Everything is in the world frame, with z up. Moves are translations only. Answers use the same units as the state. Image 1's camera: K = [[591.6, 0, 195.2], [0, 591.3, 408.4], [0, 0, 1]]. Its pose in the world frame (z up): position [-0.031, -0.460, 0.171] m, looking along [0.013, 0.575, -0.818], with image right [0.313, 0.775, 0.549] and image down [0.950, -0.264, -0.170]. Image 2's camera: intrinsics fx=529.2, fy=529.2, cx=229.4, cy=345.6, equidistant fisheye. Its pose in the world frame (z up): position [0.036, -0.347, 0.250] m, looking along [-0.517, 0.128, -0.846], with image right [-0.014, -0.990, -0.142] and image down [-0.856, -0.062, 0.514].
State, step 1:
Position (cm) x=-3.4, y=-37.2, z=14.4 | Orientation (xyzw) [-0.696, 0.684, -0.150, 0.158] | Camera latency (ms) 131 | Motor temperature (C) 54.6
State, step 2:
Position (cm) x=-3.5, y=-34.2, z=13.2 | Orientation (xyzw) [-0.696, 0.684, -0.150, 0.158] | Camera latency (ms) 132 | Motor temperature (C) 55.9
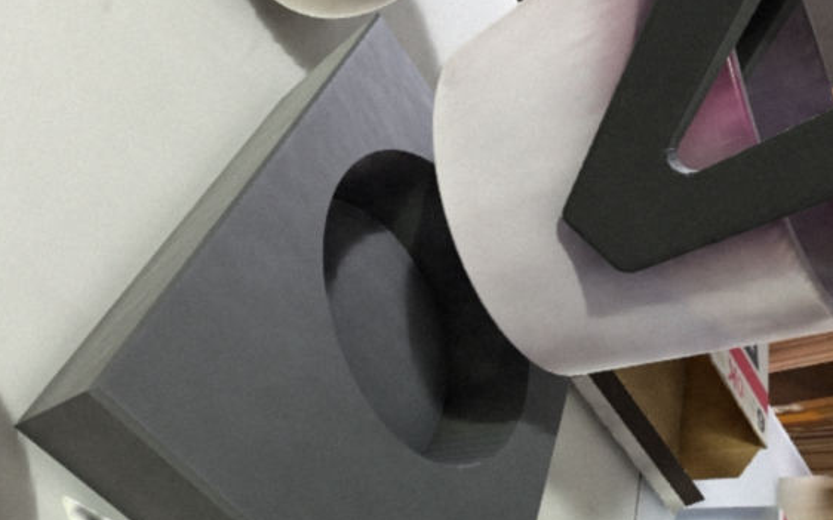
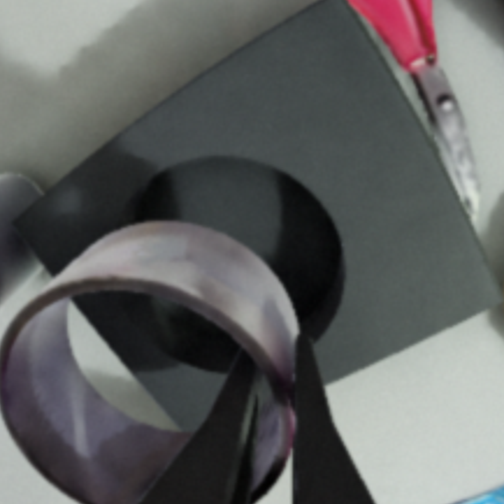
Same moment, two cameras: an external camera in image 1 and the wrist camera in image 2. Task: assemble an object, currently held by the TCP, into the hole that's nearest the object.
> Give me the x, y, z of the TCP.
x=-3.5, y=-34.2, z=13.2
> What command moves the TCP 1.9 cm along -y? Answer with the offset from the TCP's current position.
x=0.0, y=-1.9, z=0.0
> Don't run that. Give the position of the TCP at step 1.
x=-3.4, y=-37.2, z=14.4
